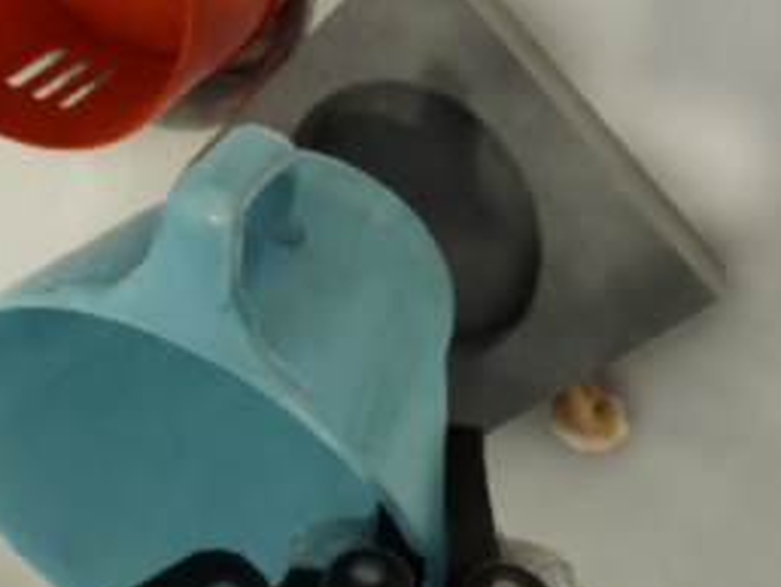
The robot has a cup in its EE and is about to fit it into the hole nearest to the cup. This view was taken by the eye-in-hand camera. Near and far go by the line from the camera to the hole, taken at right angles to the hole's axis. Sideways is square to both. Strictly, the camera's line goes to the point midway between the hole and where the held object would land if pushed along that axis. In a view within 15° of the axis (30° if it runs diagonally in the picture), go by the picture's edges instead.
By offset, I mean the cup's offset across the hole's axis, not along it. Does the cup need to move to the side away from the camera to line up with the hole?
No
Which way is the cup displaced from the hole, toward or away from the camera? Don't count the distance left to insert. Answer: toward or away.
away
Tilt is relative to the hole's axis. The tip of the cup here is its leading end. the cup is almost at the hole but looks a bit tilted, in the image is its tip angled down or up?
its tip is angled up.
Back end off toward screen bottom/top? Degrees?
Toward screen bottom, 19°
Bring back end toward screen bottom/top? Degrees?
Toward screen top, 19°
